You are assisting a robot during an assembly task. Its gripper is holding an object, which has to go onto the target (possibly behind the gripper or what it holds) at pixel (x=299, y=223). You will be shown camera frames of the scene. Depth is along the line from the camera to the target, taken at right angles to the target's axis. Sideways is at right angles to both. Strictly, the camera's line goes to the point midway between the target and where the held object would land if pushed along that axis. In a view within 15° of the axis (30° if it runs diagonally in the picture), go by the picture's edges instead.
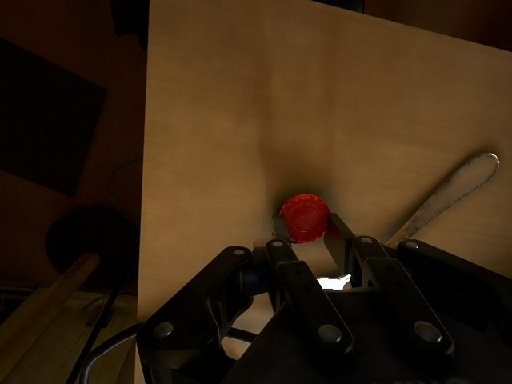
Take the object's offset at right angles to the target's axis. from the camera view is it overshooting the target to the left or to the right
to the right
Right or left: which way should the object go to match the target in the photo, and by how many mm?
Left, 4 mm
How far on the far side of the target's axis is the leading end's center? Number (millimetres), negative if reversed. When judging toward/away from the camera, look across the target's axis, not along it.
-5
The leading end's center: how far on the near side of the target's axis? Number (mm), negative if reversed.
5
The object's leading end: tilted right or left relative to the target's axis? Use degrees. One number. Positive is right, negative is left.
0
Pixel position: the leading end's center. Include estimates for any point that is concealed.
(303, 216)
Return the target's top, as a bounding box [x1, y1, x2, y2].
[274, 200, 323, 244]
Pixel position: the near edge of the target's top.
(289, 203)
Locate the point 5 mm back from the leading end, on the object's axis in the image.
(305, 220)
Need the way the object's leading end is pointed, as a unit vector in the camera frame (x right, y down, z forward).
[-0.04, -0.32, 0.95]
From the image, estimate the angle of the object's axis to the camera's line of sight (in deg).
27
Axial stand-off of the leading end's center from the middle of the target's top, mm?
3 mm
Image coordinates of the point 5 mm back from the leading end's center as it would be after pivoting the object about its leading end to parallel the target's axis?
(305, 220)
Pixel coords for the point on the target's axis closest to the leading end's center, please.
(300, 225)
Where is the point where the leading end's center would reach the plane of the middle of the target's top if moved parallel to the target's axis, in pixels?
(302, 214)
